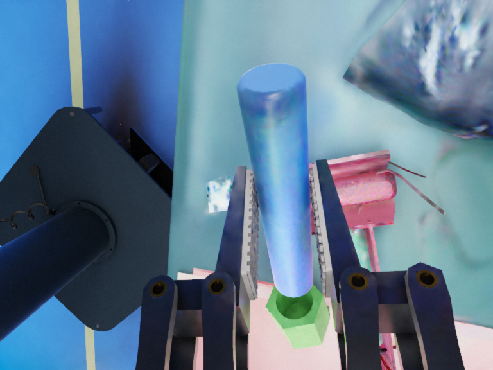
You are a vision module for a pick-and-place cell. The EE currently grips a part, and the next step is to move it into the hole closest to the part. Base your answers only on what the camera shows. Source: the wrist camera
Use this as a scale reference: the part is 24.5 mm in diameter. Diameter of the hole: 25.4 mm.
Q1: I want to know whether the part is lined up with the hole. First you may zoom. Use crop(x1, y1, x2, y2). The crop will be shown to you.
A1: crop(190, 190, 350, 350)
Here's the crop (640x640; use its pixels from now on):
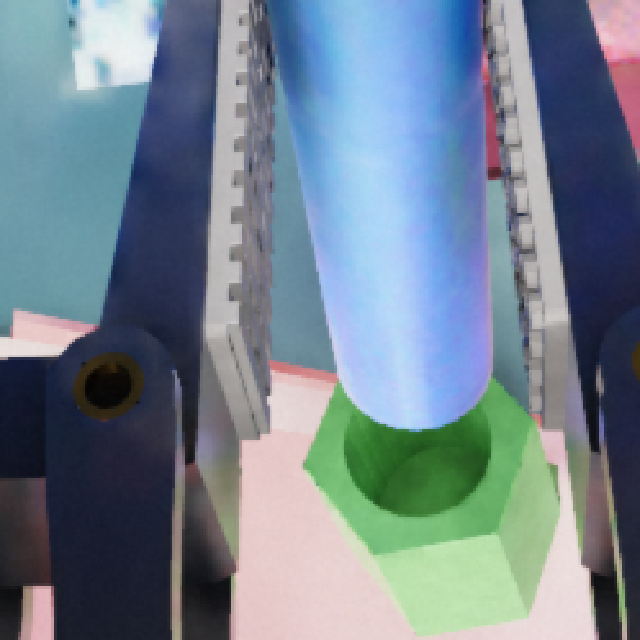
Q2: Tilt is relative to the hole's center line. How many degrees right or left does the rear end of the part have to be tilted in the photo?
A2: 7.4° left.
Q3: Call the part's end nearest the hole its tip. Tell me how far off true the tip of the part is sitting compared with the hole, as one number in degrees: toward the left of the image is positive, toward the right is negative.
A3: 7.4°
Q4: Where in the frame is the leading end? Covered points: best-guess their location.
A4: [414, 363]
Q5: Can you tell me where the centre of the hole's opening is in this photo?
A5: [416, 442]
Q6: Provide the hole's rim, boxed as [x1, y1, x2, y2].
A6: [343, 372, 492, 517]
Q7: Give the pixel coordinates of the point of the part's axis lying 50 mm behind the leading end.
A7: [393, 176]
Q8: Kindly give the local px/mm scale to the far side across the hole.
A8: 5.6
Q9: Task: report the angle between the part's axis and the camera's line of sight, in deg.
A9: 29.0°
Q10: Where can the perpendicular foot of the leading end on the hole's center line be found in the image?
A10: [389, 378]
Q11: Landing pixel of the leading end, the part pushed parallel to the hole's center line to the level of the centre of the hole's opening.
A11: [440, 428]
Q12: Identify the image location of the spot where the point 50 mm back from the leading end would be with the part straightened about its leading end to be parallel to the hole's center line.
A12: [347, 192]
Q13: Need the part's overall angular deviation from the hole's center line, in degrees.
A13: 7.4°
